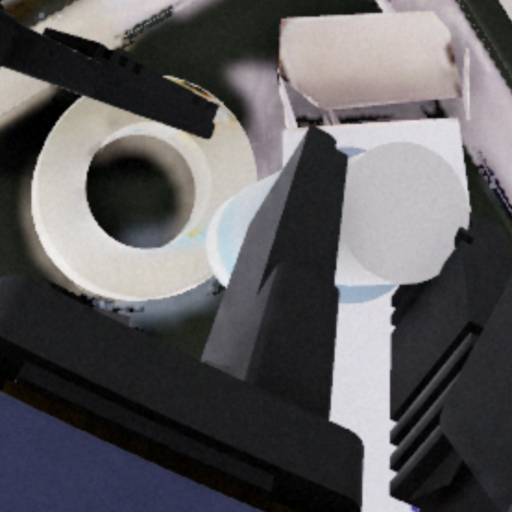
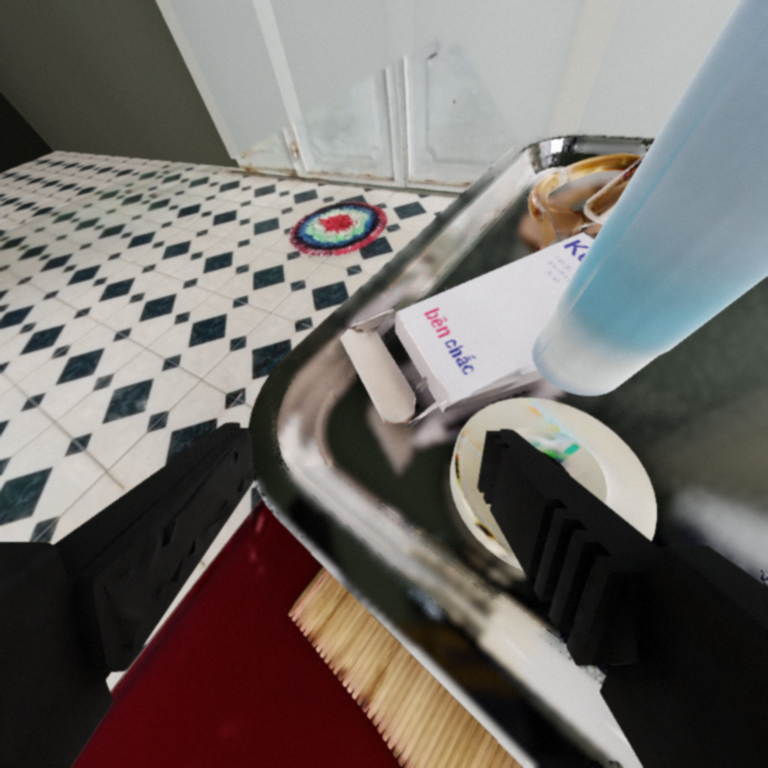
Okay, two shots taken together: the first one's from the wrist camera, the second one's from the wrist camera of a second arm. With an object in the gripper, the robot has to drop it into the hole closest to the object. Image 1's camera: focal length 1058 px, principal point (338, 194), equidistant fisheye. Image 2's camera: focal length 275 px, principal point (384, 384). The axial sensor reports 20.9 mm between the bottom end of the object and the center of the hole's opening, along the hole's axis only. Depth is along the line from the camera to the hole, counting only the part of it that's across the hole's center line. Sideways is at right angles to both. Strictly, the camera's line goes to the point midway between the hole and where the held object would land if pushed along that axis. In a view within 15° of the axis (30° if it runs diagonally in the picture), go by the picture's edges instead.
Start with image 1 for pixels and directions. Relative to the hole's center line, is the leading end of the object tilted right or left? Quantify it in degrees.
4° right

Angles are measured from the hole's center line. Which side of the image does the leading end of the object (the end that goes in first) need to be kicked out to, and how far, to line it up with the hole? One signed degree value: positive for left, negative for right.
4°

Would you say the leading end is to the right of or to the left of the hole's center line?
right

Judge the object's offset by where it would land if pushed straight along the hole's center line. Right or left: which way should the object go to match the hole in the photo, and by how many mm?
Left, 18 mm

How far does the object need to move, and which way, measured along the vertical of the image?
14 mm toward the top

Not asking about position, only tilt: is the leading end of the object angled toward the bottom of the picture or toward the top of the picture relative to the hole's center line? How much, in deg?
1° up

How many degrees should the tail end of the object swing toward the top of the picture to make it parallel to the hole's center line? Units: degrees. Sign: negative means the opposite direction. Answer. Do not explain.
1
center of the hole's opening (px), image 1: (148, 184)
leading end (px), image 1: (258, 245)
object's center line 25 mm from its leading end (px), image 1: (286, 238)
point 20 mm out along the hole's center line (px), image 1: (165, 172)
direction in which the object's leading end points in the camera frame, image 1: [-0.27, 0.09, 0.96]
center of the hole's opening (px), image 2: (546, 472)
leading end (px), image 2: (577, 358)
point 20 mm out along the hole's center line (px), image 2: (581, 444)
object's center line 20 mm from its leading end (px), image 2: (632, 295)
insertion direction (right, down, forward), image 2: [0.13, 0.55, 0.83]
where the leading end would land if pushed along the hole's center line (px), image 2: (546, 400)
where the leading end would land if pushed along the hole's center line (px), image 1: (232, 251)

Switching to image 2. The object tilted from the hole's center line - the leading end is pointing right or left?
left
